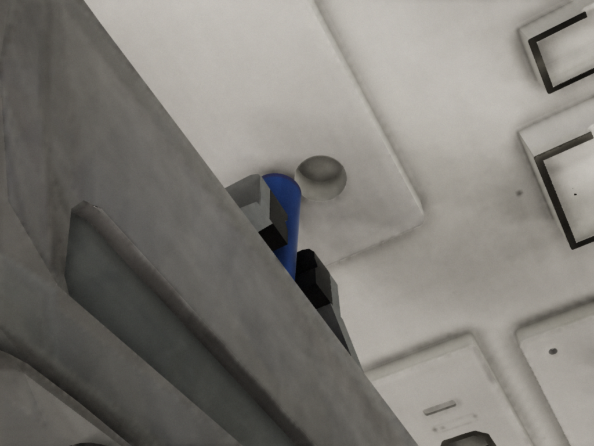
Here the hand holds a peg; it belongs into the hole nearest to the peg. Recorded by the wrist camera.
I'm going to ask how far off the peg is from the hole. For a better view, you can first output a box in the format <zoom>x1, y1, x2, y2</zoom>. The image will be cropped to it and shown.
<zoom>140, 60, 400, 320</zoom>
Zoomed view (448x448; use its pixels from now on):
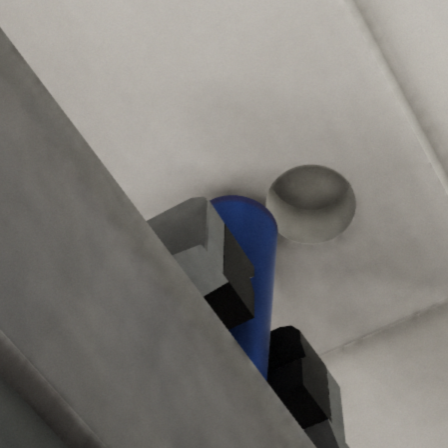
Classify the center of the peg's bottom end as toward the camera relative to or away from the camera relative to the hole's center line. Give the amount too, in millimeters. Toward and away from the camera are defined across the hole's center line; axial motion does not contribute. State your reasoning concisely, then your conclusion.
Leading end at (235, 228), hole at (310, 205)
Gap along the axis ≈ 4.0 mm
Pushed straight in, it lands at (236, 218)
Its miss has a component of 17.2 px away from the camera
Scale that way ≈ 4.64 px/mm
Offset = 17.2 / 4.64 = 3.7 mm
Answer: 3.7 mm away
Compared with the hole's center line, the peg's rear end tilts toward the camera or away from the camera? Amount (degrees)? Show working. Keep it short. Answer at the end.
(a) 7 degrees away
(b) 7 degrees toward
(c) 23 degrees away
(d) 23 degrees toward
If it were straight, the peg would be seen about 30° from end-on
It's seen about 37° from end-on
Its rear end leans 37 - 30 = 7° away from the camera, so its leading end points toward the camera
Answer: a
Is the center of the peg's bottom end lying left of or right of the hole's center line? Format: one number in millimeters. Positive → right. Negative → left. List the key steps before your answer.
Leading end at (235, 228), hole at (310, 205)
Gap along the axis ≈ 4.0 mm
Pushed straight in, it lands at (236, 218)
Its miss has a component of 73.7 px left
Scale that way ≈ 5.27 px/mm
Offset = 73.7 / 5.27 = 14.0 mm
Answer: -14.0
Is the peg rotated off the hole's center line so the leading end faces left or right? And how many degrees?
1 degree right
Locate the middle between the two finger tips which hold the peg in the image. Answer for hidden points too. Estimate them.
(233, 303)
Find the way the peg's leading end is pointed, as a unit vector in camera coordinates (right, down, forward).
[0.05, -0.64, 0.77]
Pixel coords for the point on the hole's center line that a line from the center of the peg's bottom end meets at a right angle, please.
(310, 215)
